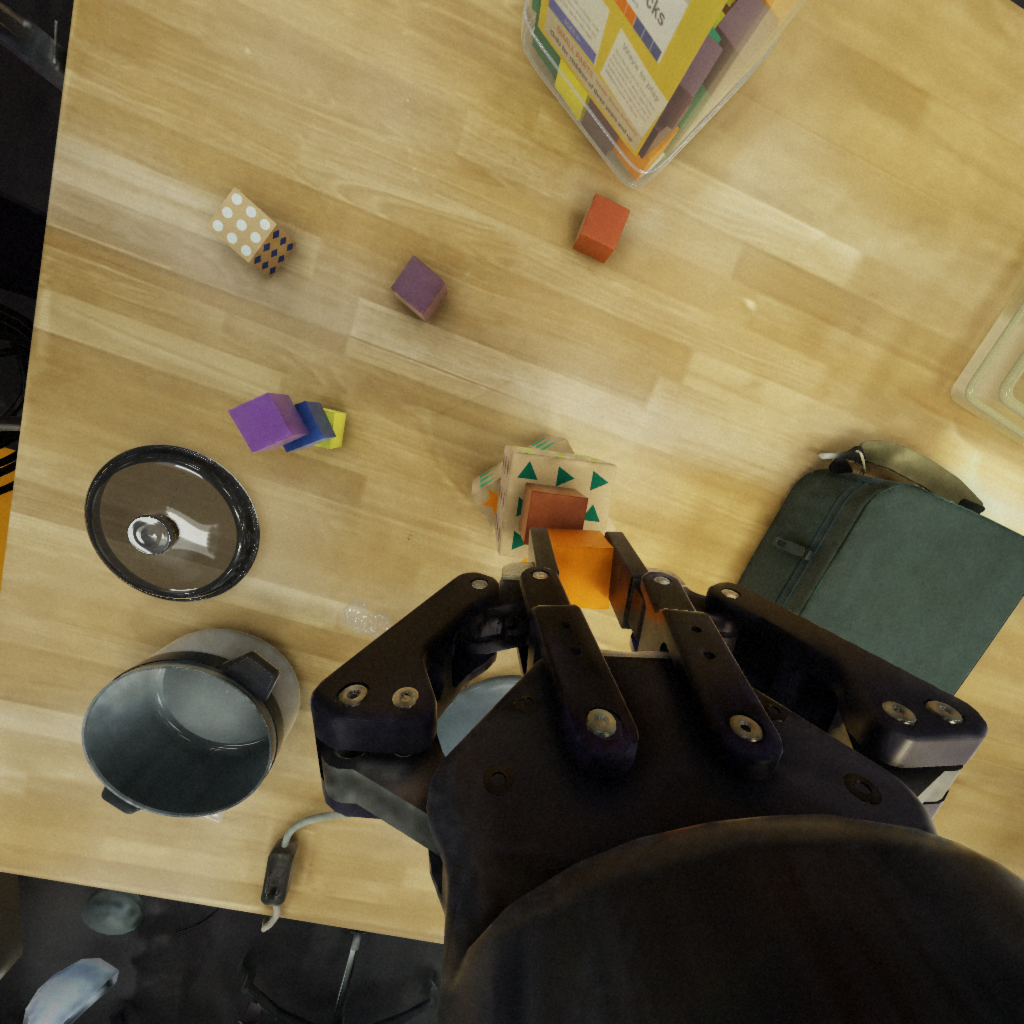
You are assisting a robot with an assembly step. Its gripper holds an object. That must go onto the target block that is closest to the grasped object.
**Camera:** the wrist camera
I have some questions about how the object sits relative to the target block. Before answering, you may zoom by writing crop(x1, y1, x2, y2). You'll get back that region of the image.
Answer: crop(450, 460, 650, 660)
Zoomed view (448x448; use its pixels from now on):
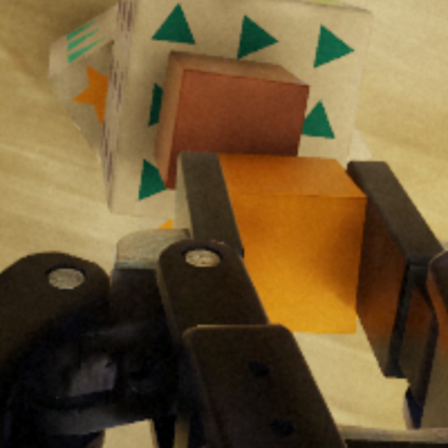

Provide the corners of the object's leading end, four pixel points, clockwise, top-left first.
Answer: [207, 152], [336, 157], [324, 278], [199, 273]

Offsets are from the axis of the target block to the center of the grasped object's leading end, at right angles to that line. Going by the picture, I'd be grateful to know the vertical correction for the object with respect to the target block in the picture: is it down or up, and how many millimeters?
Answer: Up, 15 mm

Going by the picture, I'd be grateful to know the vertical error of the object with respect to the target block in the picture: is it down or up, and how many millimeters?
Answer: Down, 15 mm

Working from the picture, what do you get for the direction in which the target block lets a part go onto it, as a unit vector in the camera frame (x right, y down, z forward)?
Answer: [-0.08, -0.22, 0.97]

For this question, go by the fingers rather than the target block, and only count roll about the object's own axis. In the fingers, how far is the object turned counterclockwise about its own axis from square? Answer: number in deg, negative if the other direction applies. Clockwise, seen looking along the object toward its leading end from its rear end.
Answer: 0

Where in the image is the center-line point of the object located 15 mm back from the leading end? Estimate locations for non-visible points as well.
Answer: [280, 243]

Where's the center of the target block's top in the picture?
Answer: [237, 138]

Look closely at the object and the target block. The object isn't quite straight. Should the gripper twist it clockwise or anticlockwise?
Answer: clockwise

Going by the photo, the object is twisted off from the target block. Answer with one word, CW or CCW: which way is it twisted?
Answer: CCW

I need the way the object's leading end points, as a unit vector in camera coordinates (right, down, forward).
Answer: [-0.02, -0.22, 0.97]

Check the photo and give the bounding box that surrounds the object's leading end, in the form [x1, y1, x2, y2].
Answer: [199, 152, 336, 278]

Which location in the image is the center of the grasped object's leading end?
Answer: [267, 216]

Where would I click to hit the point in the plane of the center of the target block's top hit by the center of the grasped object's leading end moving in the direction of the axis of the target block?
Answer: [263, 210]

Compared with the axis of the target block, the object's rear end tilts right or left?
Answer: Left

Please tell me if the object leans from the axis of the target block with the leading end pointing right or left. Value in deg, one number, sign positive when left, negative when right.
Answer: -3

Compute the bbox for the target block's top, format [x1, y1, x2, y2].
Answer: [164, 68, 312, 205]
